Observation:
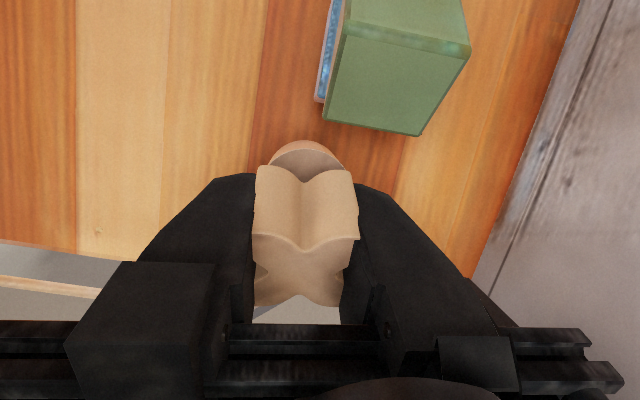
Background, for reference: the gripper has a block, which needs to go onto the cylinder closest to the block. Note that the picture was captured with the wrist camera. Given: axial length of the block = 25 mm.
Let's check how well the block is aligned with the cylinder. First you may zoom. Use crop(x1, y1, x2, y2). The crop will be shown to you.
crop(180, 90, 400, 310)
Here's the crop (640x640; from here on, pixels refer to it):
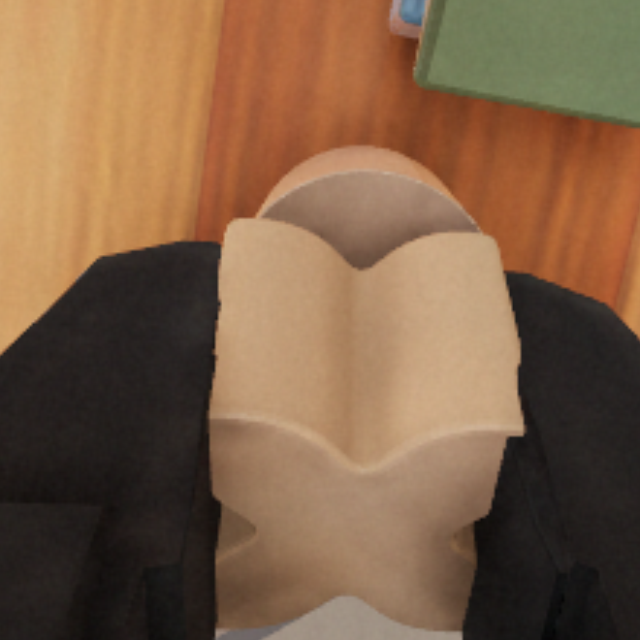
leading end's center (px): (355,331)
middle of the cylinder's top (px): (365,311)
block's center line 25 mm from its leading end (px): (355,538)
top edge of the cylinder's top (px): (363,168)
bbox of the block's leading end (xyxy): [224, 212, 501, 428]
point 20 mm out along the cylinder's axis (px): (370,372)
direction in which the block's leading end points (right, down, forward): [-0.05, -0.61, 0.79]
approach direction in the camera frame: [-0.06, -0.26, 0.96]
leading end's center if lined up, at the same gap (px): (366,326)
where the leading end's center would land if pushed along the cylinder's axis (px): (354,316)
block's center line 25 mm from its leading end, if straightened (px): (358,428)
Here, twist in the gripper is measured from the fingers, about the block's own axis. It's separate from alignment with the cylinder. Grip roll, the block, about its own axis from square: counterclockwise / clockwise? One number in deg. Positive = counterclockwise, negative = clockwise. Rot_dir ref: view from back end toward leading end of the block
0
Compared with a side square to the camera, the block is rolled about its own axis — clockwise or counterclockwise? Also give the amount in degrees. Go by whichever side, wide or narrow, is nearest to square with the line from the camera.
clockwise, 4°
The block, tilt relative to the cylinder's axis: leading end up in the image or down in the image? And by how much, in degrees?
up, 22°
